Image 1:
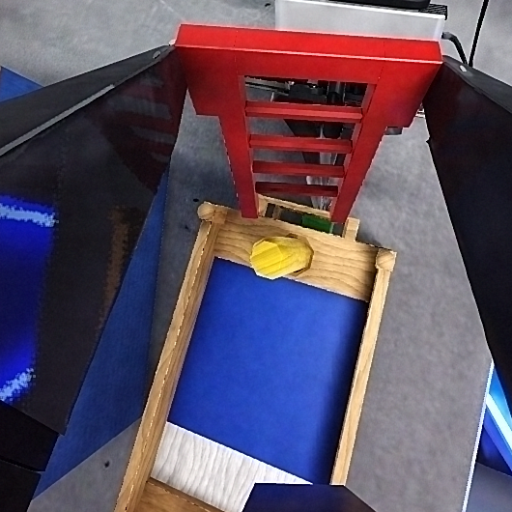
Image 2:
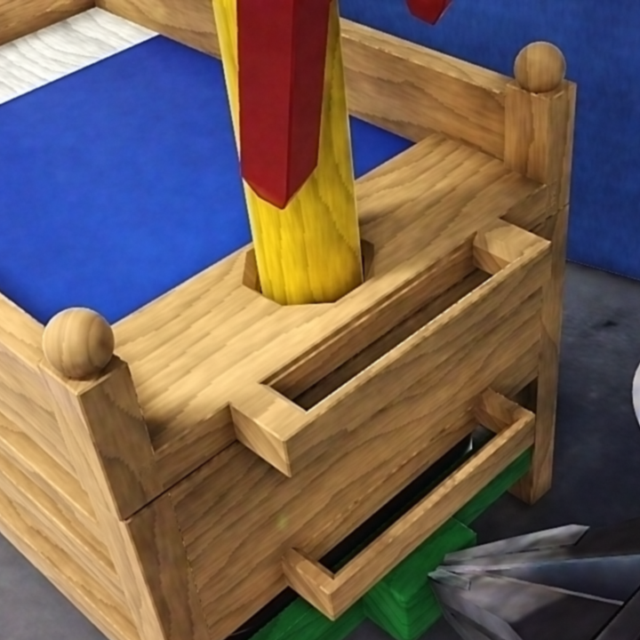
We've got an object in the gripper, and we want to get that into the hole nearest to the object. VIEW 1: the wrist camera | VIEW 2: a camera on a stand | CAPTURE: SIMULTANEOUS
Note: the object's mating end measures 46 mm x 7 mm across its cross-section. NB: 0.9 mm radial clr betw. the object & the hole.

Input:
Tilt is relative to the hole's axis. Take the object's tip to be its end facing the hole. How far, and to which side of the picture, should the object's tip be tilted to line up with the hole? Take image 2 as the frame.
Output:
8° to the right
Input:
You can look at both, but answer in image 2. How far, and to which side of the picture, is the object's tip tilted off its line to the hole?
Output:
8° to the left
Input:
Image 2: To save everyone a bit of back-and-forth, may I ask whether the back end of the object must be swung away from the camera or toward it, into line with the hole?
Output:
Away
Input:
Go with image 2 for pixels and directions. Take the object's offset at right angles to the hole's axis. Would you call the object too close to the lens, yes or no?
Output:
Yes
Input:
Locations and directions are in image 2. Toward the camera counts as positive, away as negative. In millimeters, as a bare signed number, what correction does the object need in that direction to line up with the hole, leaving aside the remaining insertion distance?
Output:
-1
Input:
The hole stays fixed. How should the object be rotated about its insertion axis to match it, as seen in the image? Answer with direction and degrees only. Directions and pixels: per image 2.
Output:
clockwise 14 degrees
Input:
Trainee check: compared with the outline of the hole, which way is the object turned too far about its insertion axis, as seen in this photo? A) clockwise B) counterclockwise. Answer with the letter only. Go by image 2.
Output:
B
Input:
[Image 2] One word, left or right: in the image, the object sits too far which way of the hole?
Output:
left
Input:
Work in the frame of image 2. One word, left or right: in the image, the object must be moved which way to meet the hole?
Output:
right
